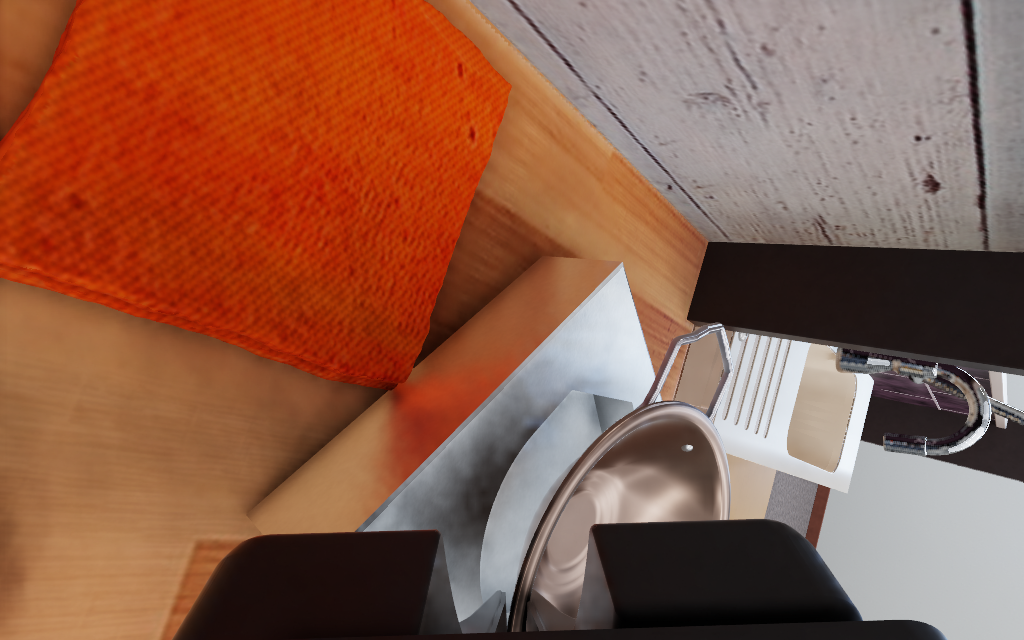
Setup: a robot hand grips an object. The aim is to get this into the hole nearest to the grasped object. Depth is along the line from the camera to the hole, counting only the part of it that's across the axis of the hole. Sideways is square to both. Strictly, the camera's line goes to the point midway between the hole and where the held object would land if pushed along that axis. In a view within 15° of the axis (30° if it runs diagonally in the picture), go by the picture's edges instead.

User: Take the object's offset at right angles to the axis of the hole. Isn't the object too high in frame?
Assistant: No

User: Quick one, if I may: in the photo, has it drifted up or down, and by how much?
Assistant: Down, 3.9 mm

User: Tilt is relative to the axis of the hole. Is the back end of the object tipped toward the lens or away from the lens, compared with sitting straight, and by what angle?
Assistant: Toward the lens, 4°

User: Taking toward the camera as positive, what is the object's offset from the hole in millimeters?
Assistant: 4.0 mm

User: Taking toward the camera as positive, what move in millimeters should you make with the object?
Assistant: -4.0 mm
